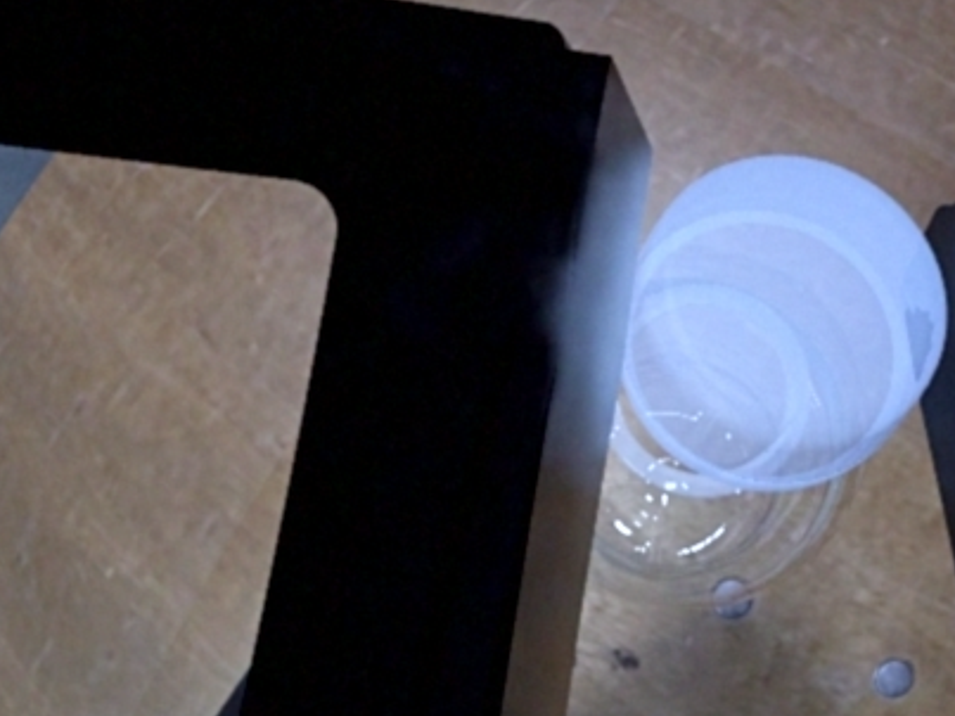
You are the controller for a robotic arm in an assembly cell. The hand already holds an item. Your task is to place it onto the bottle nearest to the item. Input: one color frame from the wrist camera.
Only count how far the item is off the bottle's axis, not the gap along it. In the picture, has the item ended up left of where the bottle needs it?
No
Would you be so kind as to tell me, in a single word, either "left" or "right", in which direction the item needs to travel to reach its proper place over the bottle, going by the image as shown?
left
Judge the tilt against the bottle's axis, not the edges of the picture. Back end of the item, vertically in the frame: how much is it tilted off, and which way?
5°, up
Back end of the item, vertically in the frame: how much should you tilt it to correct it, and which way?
5°, down
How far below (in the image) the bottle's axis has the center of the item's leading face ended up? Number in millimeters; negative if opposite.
2
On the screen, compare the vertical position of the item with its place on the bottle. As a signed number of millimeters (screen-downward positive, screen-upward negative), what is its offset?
+2 mm
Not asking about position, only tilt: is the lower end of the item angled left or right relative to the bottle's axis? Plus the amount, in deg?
3° left
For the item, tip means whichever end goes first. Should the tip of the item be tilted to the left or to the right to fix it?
The tip should be tilted to the right.
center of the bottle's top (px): x=704, y=386
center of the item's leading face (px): x=766, y=343
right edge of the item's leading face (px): x=906, y=350
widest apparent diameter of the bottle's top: 220 px
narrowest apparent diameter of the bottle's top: 213 px
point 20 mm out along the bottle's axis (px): x=718, y=353
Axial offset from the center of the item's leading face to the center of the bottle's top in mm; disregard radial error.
Can't tell exactly when looking along the axis: roughly 29 to 42 mm. A look from the side would settle it.
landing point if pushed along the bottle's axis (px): x=727, y=404
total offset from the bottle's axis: 4 mm
